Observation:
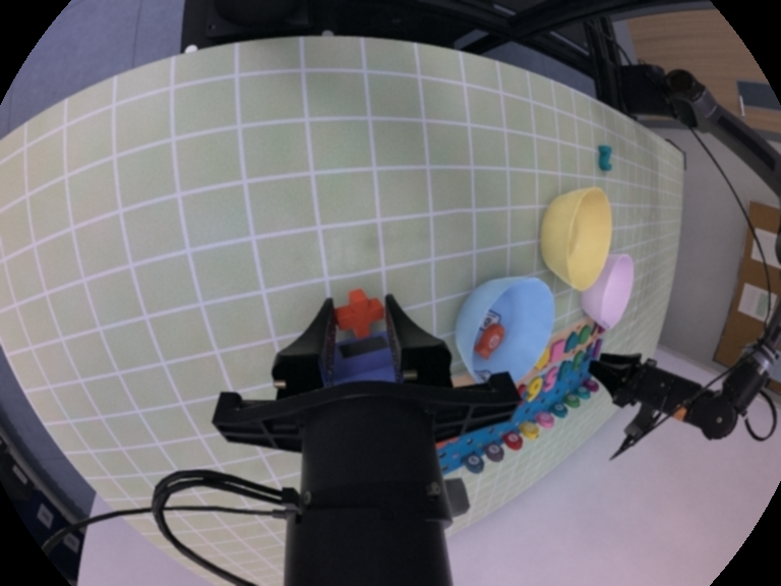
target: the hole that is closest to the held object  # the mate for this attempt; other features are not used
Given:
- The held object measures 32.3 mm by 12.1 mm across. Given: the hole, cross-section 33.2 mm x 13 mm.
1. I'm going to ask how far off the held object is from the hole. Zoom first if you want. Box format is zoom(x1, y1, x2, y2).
zoom(300, 270, 410, 380)
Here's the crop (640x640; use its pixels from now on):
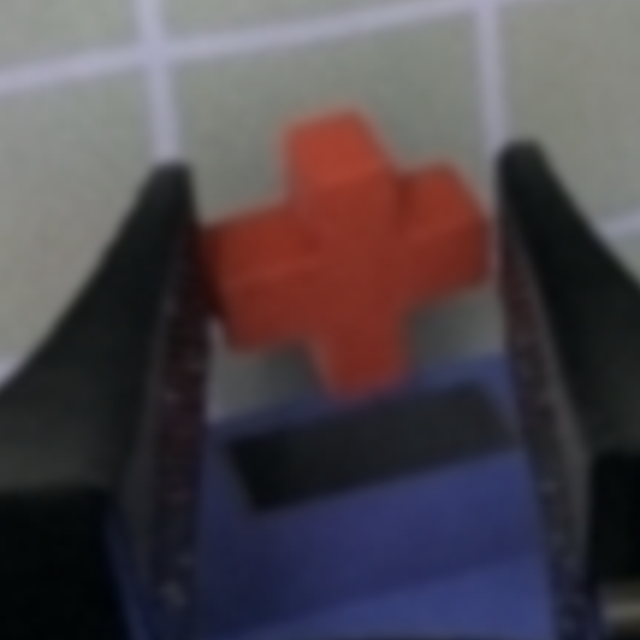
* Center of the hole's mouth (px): (370, 444)
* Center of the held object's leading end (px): (355, 363)
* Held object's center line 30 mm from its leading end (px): (339, 165)
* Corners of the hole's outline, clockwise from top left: (223, 441), (475, 380), (517, 447), (256, 514)
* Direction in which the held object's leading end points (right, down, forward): [0.00, 0.82, 0.58]
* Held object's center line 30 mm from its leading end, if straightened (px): (356, 162)
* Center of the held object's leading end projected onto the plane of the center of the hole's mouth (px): (354, 407)

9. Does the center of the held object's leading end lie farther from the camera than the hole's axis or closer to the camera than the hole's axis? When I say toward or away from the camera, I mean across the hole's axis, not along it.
Farther

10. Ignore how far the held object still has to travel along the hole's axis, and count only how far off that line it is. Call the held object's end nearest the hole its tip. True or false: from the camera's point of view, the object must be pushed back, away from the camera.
False

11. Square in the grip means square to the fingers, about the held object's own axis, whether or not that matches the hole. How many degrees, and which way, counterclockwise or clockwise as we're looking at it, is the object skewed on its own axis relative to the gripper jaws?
17 degrees counterclockwise

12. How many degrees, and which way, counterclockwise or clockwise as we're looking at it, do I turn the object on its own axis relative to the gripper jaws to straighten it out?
17 degrees clockwise

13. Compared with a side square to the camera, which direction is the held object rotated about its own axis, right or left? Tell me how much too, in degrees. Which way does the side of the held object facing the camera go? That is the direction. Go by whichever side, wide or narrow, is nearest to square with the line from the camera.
Right, 16°

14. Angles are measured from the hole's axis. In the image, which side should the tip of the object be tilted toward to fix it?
Left

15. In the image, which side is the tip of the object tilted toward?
Right
